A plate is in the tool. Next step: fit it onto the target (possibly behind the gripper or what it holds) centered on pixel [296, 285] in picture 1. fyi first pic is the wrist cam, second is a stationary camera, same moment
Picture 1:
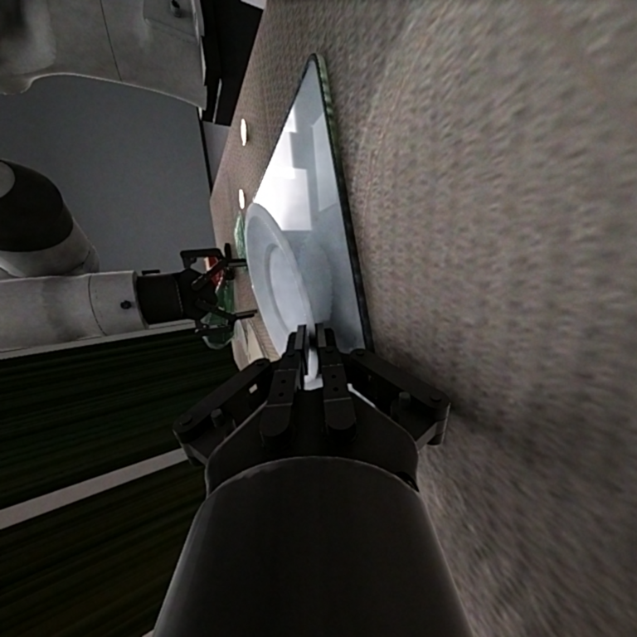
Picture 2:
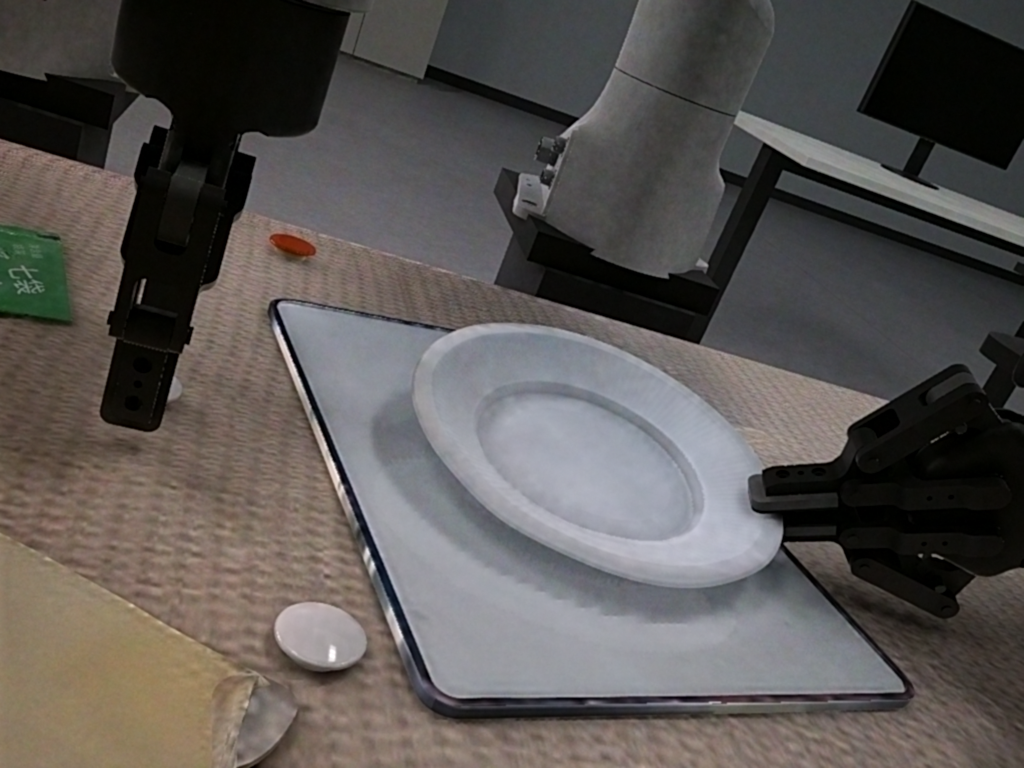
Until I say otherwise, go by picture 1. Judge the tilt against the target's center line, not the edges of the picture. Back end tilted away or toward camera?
away
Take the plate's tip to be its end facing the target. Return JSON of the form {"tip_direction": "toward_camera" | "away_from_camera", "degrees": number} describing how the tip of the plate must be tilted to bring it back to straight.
{"tip_direction": "away_from_camera", "degrees": 1.8}
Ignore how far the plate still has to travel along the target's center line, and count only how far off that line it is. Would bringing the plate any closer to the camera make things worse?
Yes
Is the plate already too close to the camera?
Yes
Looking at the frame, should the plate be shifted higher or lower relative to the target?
Higher
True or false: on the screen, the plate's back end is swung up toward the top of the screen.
False
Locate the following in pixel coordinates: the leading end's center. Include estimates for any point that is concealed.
(287, 297)
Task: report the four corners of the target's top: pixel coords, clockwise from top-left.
(315, 50), (386, 458), (287, 393), (253, 204)
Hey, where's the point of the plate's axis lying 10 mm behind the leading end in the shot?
(279, 300)
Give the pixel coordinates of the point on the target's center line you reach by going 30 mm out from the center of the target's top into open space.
(270, 288)
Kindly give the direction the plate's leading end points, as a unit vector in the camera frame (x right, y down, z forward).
[0.87, -0.30, 0.39]
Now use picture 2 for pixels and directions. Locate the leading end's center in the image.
(586, 463)
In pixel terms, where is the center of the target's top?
(552, 472)
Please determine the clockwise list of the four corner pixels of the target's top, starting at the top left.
(272, 299), (608, 361), (917, 695), (435, 703)
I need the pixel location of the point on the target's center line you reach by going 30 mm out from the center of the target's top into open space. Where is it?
(576, 419)
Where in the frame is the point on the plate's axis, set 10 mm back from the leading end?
(595, 447)
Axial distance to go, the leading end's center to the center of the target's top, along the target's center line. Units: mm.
14.3 mm
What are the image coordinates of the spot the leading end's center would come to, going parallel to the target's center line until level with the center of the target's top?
(575, 488)
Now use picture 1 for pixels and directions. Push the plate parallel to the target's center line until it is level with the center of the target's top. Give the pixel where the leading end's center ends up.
(300, 295)
